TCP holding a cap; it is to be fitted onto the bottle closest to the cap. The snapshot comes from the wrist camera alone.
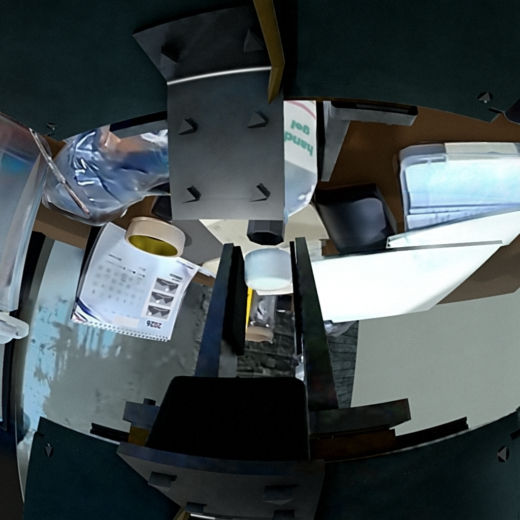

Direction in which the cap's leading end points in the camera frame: [-0.01, -0.92, 0.40]

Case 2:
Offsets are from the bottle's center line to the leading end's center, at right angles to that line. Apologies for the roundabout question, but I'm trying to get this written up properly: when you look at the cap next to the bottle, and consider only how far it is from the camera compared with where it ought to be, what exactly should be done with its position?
Move it closer to the camera
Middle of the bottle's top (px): (265, 238)
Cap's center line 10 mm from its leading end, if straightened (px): (265, 279)
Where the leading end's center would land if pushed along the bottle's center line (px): (269, 245)

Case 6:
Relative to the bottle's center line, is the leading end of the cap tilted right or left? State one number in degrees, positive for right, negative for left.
-7

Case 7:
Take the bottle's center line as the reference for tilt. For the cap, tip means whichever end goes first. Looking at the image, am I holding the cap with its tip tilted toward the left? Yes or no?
Yes

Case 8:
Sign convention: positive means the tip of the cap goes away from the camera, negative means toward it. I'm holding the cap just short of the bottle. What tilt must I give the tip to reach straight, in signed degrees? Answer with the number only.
-5

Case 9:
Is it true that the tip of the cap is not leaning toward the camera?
Yes
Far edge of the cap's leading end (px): (266, 267)
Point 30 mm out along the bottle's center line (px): (258, 304)
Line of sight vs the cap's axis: 66 degrees
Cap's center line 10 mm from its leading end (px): (268, 278)
